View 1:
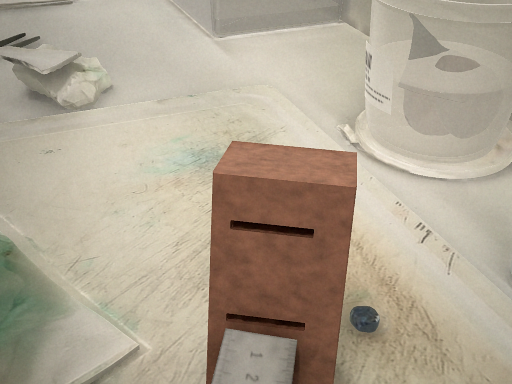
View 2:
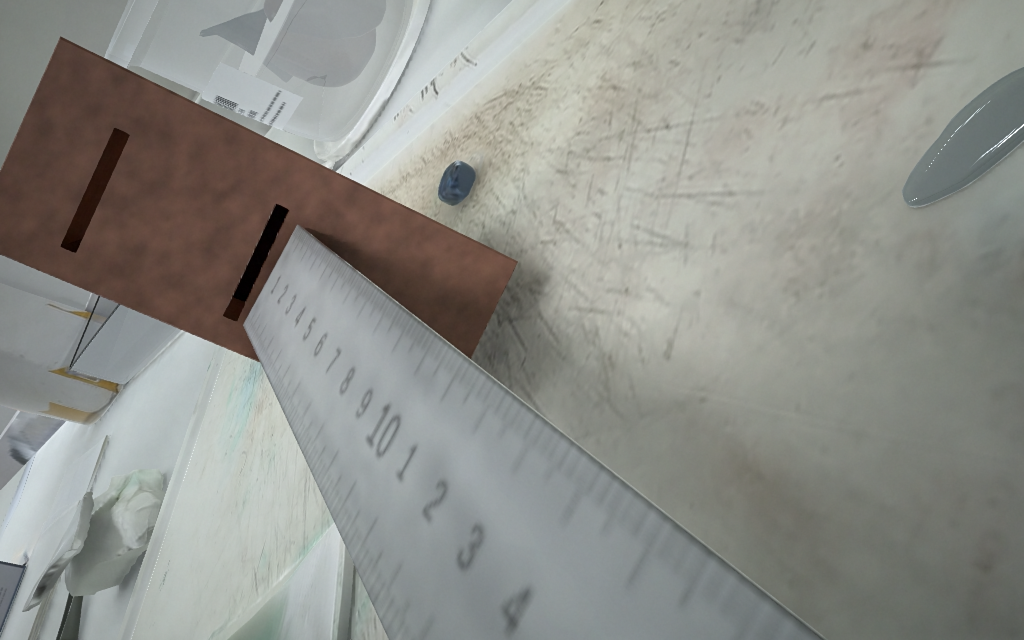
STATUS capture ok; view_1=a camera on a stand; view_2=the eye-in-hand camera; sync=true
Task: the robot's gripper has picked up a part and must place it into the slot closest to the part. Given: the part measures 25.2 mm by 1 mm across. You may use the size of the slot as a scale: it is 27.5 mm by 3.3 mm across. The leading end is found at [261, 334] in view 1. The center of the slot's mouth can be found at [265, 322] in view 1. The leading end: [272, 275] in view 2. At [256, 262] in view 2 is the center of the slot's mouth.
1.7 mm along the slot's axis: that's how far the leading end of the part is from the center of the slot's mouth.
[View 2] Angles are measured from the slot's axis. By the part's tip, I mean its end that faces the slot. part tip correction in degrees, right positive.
9
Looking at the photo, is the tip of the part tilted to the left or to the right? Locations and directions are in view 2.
To the left.
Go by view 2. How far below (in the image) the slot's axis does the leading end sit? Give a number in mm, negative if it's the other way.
3
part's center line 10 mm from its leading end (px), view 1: [257, 355]
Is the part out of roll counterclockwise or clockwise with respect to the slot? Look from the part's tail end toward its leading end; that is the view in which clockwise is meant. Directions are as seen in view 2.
clockwise
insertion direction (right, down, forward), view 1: [0.14, -0.35, 0.93]
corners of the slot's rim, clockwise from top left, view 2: [275, 203], [289, 209], [236, 322], [222, 316]
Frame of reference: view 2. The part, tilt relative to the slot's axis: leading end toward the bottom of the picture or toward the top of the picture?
up
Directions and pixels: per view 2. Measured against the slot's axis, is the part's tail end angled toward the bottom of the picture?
yes
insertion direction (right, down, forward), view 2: [-0.23, -0.17, 0.96]
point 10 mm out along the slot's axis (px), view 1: [261, 338]
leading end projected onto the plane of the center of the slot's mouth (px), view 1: [261, 332]
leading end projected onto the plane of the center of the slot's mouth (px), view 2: [272, 274]
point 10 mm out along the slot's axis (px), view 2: [253, 268]
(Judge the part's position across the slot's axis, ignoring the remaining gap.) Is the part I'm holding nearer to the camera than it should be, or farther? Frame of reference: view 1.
It's farther than it should be.
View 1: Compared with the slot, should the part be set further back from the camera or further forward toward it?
Further forward
